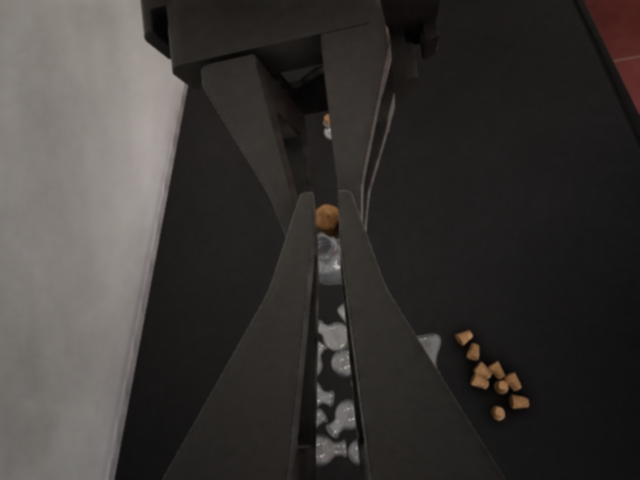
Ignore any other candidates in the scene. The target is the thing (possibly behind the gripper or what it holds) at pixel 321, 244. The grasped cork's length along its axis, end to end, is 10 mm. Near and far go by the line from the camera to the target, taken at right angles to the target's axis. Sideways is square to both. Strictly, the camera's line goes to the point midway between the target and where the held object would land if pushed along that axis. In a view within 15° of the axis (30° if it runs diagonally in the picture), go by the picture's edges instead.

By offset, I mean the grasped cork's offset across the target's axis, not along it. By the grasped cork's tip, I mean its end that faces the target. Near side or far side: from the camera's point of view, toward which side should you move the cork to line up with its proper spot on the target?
Far side
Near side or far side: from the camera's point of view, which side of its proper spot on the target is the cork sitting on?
Near side
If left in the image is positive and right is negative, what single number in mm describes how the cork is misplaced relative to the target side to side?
-5.6 mm
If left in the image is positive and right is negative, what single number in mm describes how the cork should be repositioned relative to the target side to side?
+5.6 mm
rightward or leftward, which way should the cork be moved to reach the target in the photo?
leftward
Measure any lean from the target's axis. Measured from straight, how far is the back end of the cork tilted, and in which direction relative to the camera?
7°, toward the camera
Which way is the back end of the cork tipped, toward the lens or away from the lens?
Toward the lens
